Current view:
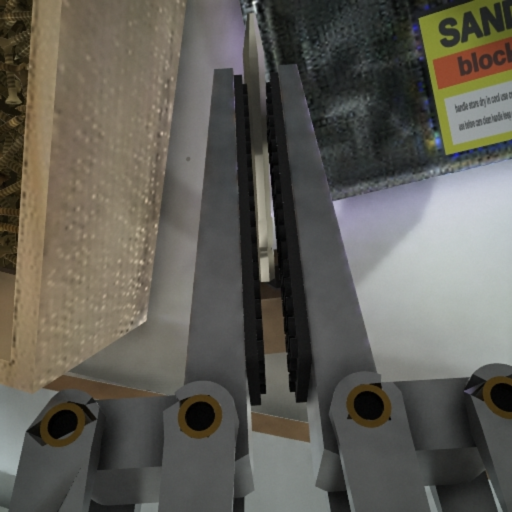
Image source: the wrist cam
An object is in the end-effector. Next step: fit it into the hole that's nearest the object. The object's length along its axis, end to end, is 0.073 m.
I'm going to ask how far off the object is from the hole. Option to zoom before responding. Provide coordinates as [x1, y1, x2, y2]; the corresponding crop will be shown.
[200, 190, 340, 330]
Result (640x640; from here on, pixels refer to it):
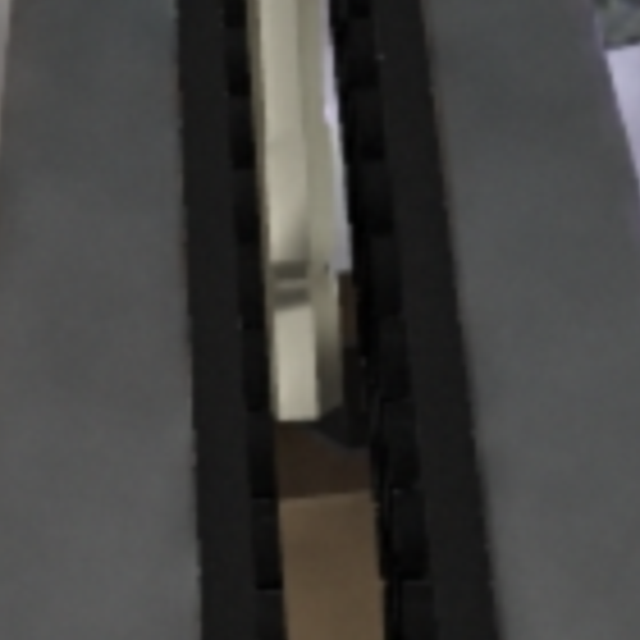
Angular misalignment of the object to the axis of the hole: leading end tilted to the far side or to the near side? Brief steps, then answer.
If it were straight, the object would be seen about 44° from end-on
It's seen about 57° from end-on
Its back end leans 57 - 44 = 13° to the far side, so its leading end points to the near side
=> near side
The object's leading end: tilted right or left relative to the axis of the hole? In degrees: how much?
5° left
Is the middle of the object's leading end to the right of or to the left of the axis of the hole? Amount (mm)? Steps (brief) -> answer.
Leading end at (297, 394), hole at (371, 393)
Gap along the axis ≈ 0.8 mm
Pushed straight in, it lands at (298, 403)
Its miss has a component of 73.9 px left
Scale that way ≈ 15.06 px/mm
Offset = 73.9 / 15.06 = 4.9 mm
=> 4.9 mm left
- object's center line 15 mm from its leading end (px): (286, 194)
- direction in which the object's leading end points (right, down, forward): [0.05, 0.86, 0.51]
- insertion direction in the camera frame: [0.12, 0.71, 0.70]
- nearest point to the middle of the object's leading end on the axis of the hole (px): (370, 385)
